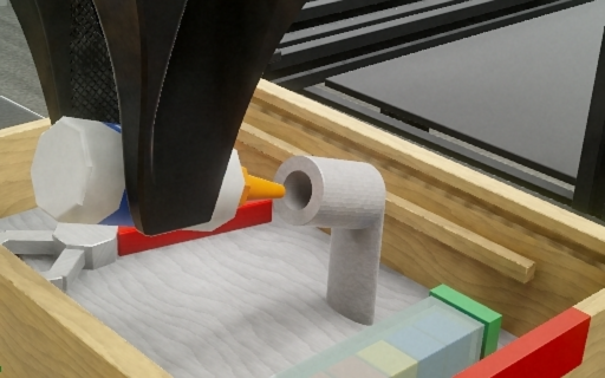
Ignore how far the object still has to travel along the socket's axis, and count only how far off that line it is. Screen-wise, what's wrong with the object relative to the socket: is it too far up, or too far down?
It's too far down on the screen.
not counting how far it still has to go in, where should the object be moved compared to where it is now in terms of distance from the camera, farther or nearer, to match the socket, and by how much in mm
nearer, 3 mm
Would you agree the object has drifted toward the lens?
No
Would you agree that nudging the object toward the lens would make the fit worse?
No
